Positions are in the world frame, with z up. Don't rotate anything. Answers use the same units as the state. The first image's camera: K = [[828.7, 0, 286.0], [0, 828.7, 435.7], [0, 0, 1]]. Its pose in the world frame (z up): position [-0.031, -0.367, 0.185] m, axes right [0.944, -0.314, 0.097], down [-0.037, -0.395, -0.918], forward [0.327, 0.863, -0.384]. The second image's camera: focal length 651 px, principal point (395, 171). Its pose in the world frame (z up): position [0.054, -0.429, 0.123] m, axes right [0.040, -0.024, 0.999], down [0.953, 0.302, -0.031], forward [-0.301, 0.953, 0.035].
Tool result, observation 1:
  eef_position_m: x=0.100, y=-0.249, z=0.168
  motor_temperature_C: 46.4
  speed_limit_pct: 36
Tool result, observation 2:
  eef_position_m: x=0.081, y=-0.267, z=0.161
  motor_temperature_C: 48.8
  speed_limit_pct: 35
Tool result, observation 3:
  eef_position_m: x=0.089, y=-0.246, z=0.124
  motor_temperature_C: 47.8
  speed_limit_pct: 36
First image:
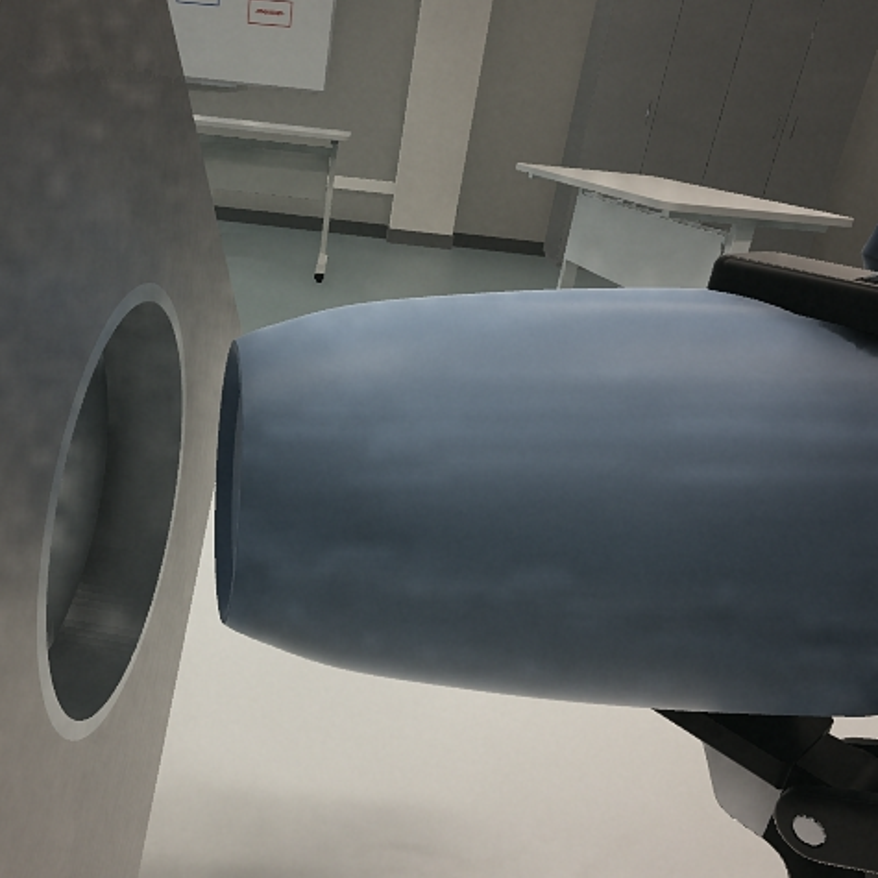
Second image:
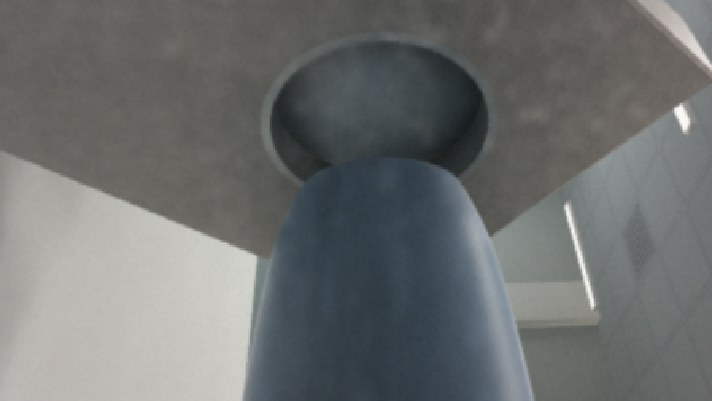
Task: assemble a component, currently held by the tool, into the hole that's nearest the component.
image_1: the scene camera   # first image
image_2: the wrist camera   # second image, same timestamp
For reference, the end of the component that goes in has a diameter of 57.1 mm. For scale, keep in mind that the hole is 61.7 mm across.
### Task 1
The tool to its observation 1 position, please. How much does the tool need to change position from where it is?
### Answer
x=0.011, y=-0.003, z=0.044

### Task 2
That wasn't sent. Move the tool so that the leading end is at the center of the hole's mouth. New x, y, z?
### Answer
x=0.072, y=-0.254, z=0.124

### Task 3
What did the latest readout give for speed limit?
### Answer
36%
